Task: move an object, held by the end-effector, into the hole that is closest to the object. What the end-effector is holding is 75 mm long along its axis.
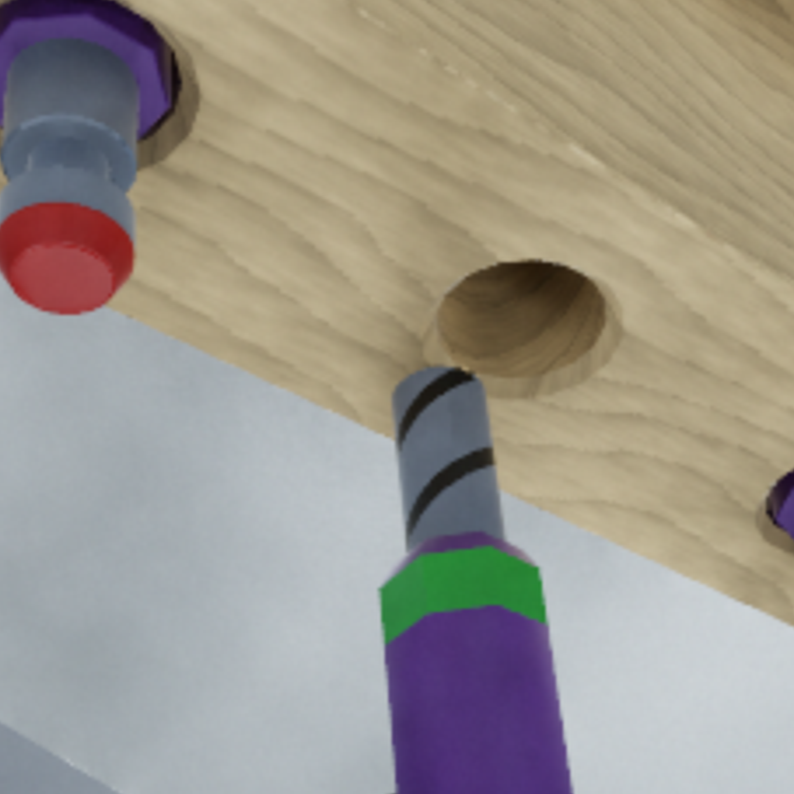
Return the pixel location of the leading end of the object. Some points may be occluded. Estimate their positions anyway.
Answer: [436, 374]

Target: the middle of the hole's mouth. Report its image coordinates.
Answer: [523, 332]

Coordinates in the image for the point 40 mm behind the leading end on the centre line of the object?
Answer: [478, 733]

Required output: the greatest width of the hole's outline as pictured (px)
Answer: 192 px

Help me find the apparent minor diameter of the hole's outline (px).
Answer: 129 px

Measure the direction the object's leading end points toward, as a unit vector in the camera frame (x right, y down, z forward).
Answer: [-0.15, -0.81, 0.57]

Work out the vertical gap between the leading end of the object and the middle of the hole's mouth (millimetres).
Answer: 2 mm

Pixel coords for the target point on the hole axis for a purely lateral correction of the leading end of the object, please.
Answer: [524, 344]

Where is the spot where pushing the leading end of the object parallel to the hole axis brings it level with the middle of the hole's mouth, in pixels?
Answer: [434, 362]

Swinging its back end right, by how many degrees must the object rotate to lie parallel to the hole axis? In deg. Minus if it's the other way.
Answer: -0.8

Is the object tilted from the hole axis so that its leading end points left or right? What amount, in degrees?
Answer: left, 0.8 degrees

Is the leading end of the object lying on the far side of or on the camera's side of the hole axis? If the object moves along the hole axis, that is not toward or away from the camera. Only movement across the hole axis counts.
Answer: far side

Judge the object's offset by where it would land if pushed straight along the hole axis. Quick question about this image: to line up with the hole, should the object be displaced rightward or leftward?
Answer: It should be displaced rightward.

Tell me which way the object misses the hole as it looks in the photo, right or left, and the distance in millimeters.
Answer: Left, 9 millimeters
